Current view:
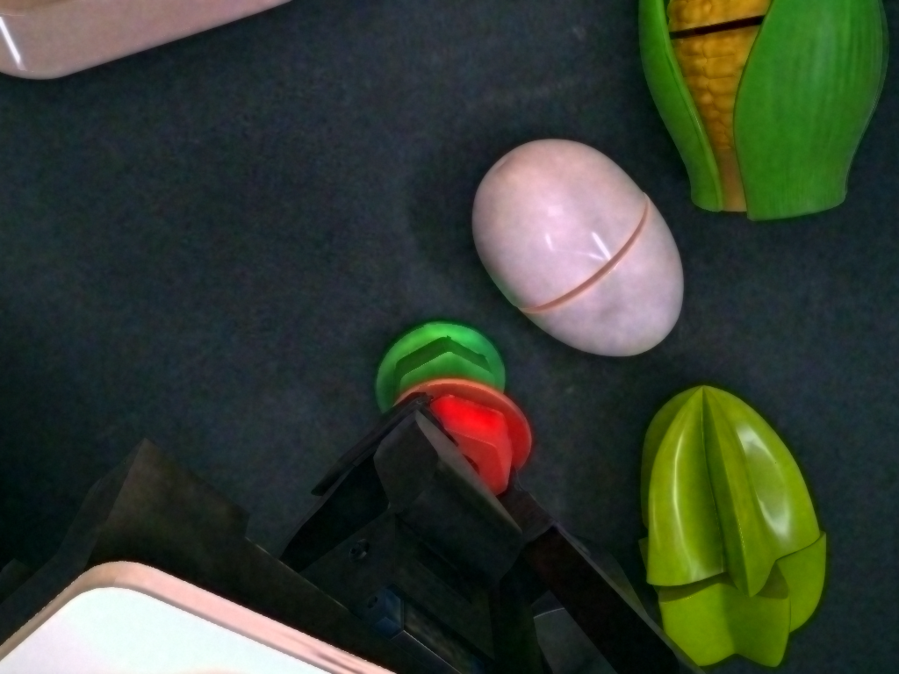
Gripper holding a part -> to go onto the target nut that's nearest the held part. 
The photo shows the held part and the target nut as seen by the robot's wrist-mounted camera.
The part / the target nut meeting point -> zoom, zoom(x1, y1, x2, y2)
zoom(330, 290, 580, 540)
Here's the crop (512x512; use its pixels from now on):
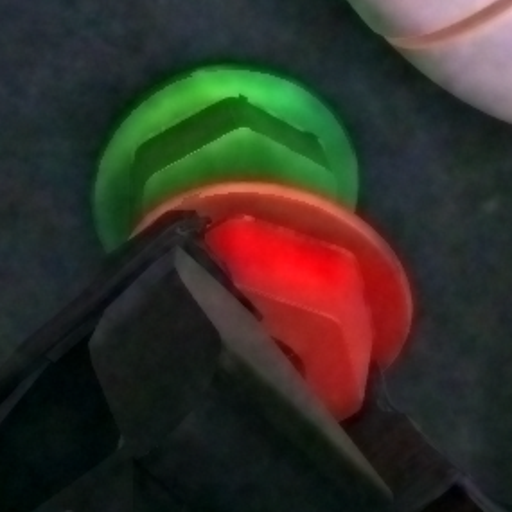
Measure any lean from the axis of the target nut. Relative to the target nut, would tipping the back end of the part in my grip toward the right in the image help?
Yes
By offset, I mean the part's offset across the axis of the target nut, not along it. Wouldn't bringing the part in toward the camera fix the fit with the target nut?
Yes
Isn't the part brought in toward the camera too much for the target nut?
No
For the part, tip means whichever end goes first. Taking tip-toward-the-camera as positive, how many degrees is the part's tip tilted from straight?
11 degrees
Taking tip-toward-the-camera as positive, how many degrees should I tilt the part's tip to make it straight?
-11 degrees
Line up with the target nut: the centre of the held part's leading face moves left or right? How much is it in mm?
left, 0.5 mm
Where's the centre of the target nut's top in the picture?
(239, 231)
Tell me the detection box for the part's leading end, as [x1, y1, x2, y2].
[121, 176, 413, 394]
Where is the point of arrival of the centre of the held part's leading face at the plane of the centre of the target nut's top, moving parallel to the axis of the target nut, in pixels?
(251, 251)
